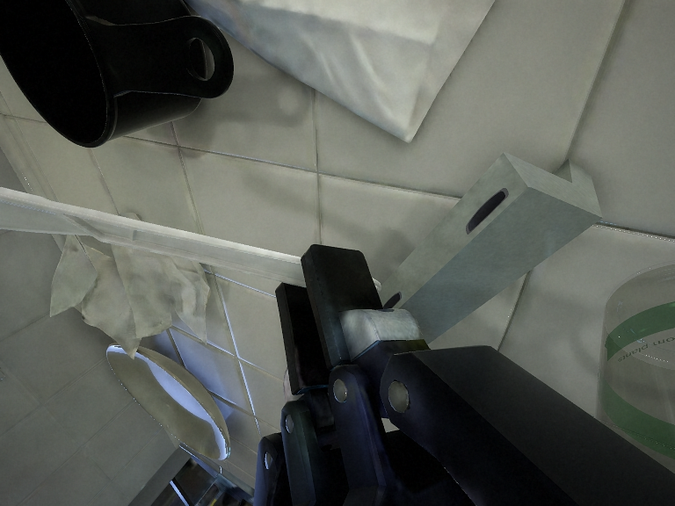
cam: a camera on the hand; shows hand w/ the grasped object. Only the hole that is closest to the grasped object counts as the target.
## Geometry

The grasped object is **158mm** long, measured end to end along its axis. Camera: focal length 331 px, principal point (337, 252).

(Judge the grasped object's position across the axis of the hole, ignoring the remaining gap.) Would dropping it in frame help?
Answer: Yes
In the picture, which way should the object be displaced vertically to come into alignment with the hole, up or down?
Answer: Down
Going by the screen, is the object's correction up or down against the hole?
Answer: The correction is down on the screen.
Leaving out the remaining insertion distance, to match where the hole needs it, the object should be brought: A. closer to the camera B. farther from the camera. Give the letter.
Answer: B
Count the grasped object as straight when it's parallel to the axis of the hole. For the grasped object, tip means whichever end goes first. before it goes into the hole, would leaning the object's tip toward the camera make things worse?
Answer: no
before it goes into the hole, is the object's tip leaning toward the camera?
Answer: no
